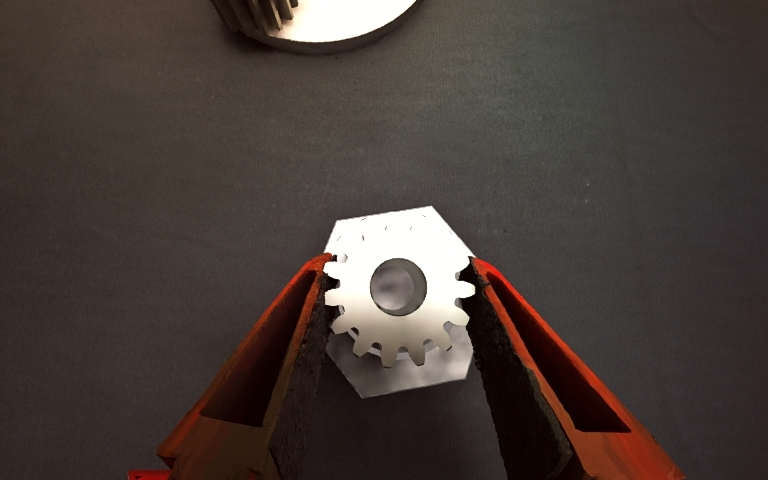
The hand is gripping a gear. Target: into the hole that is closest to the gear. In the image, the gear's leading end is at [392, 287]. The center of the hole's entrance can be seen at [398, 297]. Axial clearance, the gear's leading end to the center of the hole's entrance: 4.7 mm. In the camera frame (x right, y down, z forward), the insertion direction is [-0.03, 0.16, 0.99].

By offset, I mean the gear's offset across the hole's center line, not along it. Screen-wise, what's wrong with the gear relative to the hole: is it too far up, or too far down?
It's too far up on the screen.

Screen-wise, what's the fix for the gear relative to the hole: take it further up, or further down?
Take it further down on the screen.

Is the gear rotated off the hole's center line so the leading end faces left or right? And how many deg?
1° left

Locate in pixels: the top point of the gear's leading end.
[392, 228]

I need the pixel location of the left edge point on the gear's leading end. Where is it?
[331, 287]

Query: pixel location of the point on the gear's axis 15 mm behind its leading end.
[395, 287]

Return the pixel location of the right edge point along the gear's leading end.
[452, 287]

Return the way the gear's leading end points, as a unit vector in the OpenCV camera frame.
[-0.04, 0.17, 0.99]

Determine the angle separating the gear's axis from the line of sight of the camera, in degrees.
4

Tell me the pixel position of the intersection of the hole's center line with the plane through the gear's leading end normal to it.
[399, 297]

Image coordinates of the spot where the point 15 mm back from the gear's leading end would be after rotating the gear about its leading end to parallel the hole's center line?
[395, 287]

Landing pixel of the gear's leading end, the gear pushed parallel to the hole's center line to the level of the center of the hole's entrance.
[391, 287]
